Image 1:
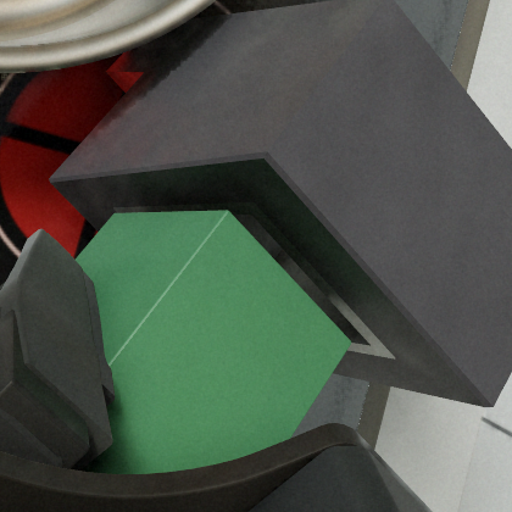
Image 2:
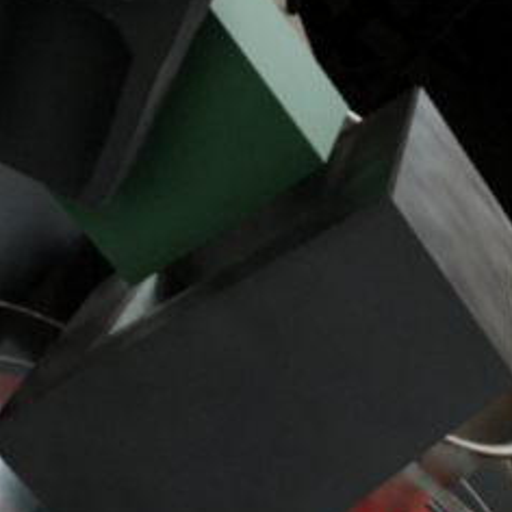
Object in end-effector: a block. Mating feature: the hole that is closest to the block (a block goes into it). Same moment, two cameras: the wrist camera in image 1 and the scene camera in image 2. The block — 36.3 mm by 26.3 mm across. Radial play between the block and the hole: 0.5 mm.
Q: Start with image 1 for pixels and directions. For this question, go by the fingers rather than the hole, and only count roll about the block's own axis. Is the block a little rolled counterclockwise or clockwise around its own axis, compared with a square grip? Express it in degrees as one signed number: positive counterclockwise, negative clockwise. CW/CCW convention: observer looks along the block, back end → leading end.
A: 1.9
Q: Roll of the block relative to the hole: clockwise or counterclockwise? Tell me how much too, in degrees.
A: Counterclockwise, 0.9°
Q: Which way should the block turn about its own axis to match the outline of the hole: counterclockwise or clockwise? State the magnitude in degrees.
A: Clockwise, 0.9°
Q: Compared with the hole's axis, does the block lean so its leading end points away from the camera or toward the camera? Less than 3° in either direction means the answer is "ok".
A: ok
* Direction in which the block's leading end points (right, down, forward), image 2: [0.58, 0.76, 0.29]
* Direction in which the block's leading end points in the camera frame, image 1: [0.60, -0.68, 0.42]
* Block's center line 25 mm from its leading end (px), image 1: (117, 410)
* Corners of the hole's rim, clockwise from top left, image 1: (129, 216), (251, 214), (371, 345), (230, 321)
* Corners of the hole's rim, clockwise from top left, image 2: (162, 256), (339, 147), (309, 216), (106, 337)
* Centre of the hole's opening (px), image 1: (239, 275)
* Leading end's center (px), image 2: (244, 195)
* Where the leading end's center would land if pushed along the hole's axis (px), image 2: (256, 211)
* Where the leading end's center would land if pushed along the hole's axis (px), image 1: (234, 254)
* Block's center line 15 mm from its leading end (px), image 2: (183, 117)
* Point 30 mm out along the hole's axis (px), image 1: (121, 438)
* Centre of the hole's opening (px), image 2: (226, 238)
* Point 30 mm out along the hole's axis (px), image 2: (101, 76)
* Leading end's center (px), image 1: (222, 271)
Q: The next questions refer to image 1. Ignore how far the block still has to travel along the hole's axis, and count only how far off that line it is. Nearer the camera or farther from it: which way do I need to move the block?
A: Farther from it.
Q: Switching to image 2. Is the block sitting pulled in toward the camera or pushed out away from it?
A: Pushed out away from the camera, 3 mm.
